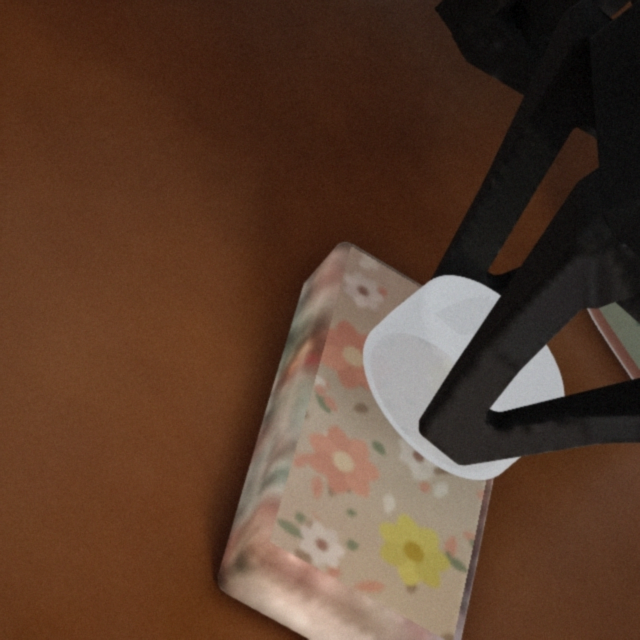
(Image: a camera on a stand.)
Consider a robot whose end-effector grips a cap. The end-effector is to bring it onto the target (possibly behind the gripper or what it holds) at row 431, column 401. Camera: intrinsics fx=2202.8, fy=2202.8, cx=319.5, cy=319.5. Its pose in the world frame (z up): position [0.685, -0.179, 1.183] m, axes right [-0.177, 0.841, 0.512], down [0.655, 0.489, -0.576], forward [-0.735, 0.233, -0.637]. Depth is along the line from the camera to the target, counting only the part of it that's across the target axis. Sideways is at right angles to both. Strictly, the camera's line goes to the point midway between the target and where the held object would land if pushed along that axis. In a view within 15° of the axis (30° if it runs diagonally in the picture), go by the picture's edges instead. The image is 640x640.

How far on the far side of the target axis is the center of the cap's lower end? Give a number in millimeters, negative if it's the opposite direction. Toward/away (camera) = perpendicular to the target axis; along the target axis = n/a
-6.5
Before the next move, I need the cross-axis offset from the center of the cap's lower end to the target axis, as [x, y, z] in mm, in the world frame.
[-6.3, 1.7, 0.0]
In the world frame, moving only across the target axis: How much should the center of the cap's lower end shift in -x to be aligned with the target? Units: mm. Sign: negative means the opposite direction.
+6.3
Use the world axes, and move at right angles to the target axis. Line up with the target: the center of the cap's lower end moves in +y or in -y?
+y
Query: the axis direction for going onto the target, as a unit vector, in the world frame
[0.00, 0.00, -1.00]
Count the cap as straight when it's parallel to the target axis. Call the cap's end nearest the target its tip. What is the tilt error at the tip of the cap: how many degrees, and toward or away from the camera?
8° toward the camera
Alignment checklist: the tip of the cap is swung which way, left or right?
left
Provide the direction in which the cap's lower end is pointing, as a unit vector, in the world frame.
[0.11, -0.10, -0.99]
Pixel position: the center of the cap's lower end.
[436, 401]
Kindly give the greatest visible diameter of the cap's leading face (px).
192 px
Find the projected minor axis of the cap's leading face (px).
98 px
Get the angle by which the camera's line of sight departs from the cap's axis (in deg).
59°
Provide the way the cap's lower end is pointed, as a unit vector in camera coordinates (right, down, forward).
[-0.61, 0.59, 0.53]
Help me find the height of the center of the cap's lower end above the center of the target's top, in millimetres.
19.3 mm
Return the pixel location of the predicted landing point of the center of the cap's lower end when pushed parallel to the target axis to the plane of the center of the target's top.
[391, 446]
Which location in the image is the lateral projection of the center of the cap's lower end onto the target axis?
[446, 385]
